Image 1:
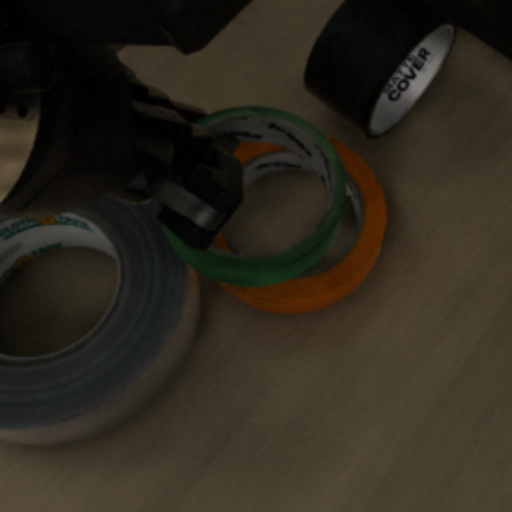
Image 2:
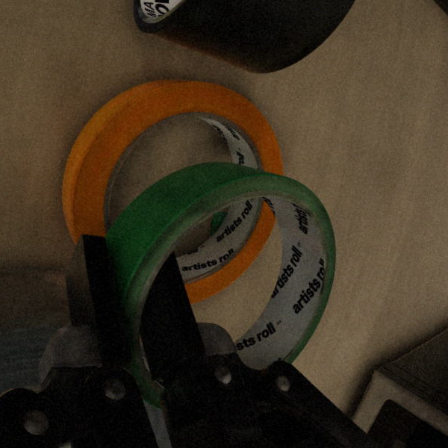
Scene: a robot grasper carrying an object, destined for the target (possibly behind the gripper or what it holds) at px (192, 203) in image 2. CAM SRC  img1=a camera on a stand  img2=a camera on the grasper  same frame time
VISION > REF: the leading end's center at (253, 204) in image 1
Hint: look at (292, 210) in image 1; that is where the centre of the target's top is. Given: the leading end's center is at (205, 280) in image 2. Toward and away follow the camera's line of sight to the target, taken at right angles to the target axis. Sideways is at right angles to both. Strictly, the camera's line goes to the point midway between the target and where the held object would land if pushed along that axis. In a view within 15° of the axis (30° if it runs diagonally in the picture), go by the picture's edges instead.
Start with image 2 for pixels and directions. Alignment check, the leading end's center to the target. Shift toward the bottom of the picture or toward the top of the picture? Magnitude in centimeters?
Up, 2.2 cm
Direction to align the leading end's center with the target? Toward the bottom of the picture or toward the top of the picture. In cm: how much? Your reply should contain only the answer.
Up, 2.2 cm
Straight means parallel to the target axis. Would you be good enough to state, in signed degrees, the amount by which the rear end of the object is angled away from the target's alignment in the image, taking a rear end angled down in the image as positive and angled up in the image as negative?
-3°
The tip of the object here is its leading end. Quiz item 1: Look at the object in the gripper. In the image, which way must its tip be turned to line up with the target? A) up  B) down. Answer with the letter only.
A
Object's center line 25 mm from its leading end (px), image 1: (253, 182)
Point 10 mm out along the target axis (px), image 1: (291, 203)
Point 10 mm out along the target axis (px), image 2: (203, 210)
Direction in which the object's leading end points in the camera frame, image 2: [-0.56, -0.17, 0.81]
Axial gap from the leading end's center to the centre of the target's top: 3.3 cm
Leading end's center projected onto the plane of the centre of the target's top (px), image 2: (168, 246)
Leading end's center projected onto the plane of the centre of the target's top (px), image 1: (257, 229)
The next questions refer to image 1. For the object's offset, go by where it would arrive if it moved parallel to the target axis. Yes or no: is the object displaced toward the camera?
Yes
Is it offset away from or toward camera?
Toward
